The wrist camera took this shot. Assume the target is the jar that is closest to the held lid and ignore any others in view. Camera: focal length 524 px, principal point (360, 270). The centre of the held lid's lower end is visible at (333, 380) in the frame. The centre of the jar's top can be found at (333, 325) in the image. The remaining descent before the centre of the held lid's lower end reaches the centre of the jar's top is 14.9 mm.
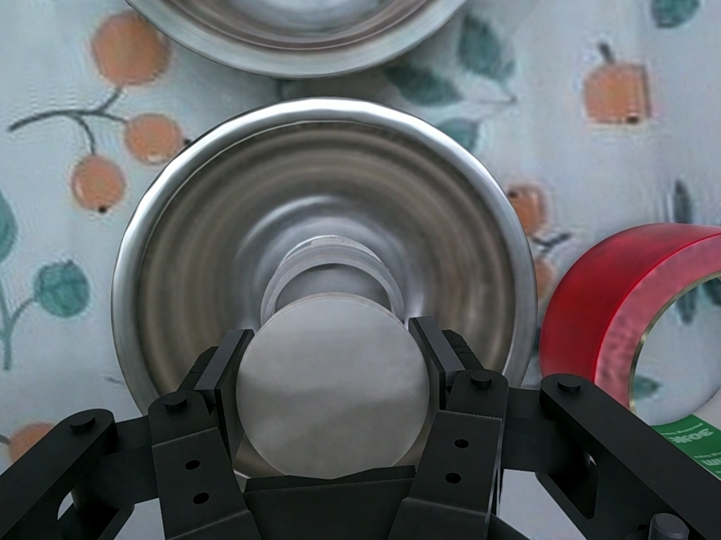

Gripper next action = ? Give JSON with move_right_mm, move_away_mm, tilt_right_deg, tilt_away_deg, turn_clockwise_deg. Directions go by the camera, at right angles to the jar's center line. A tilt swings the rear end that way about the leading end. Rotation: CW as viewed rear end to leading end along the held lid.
{"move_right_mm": 0.9, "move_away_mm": -12.3, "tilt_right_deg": 1, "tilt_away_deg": 5, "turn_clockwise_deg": 0}
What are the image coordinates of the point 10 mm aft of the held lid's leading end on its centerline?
(333, 390)
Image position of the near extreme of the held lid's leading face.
(329, 292)
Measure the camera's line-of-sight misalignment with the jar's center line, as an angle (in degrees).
14
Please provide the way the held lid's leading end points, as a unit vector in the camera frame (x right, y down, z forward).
[-0.04, -0.05, 1.00]
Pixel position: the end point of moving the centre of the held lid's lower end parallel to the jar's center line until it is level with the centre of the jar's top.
(333, 363)
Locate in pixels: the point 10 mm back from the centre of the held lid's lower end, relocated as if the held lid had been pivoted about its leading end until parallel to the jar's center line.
(334, 394)
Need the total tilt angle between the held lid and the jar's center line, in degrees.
6
